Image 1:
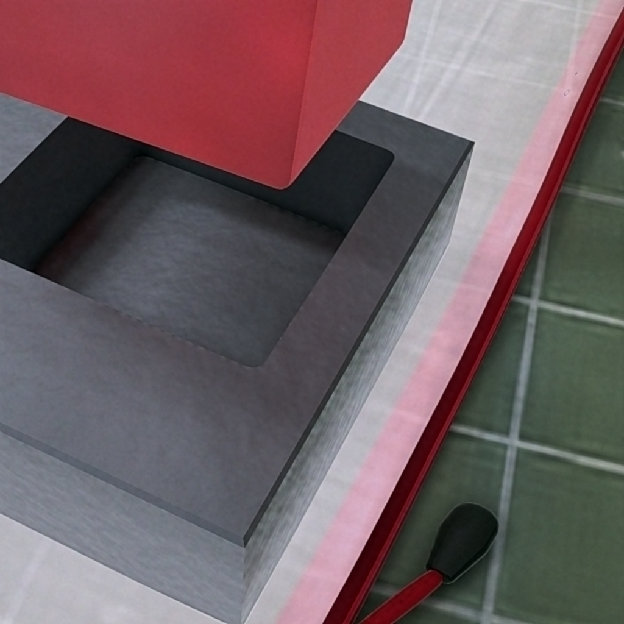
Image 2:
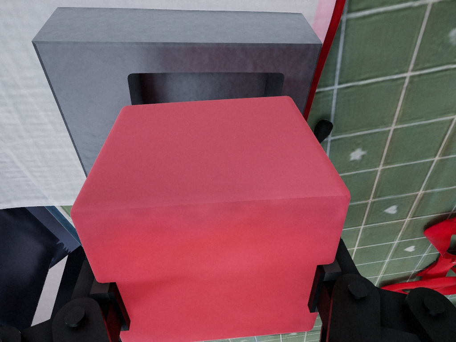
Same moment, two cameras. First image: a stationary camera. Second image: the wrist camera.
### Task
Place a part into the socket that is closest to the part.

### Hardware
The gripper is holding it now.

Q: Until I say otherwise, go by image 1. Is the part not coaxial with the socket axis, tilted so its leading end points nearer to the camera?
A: yes
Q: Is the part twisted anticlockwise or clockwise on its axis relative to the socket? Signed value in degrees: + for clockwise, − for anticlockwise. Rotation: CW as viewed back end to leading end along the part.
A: -3
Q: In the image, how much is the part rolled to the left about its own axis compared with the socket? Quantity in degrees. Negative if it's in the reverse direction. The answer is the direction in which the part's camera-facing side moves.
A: -3
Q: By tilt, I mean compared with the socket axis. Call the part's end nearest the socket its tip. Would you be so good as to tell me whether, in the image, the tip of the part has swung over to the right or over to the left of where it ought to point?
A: It has swung 4° over to the left.
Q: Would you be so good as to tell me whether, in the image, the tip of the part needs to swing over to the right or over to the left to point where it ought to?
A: It needs to swing 4° over to the right.
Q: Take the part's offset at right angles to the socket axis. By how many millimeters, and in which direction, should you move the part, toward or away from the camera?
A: 5.9 mm toward the camera
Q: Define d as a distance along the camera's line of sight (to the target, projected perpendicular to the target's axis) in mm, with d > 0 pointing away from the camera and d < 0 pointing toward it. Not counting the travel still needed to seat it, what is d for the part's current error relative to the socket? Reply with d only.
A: 5.9
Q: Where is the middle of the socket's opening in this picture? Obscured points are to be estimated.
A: x=186, y=192
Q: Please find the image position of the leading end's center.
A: x=197, y=63
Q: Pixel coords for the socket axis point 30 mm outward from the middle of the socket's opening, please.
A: x=183, y=92
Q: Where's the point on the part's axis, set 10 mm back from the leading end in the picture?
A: x=200, y=20
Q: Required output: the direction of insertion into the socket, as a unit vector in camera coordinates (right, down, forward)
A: [-0.07, 0.62, 0.78]
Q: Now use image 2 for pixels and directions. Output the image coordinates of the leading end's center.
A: x=209, y=166
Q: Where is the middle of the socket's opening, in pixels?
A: x=206, y=133
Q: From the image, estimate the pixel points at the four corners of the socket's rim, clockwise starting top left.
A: x=124, y=72, x=285, y=72, x=264, y=176, x=146, y=180
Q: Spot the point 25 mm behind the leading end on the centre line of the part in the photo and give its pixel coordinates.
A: x=212, y=200
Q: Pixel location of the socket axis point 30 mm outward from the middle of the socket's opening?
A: x=209, y=171
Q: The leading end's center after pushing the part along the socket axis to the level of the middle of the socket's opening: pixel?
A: x=206, y=123
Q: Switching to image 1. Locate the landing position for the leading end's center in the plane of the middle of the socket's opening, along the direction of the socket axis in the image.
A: x=199, y=174
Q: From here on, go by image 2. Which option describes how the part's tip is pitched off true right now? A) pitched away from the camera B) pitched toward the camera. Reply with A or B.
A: A
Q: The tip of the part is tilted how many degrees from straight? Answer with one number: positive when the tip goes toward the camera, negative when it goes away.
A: -10°
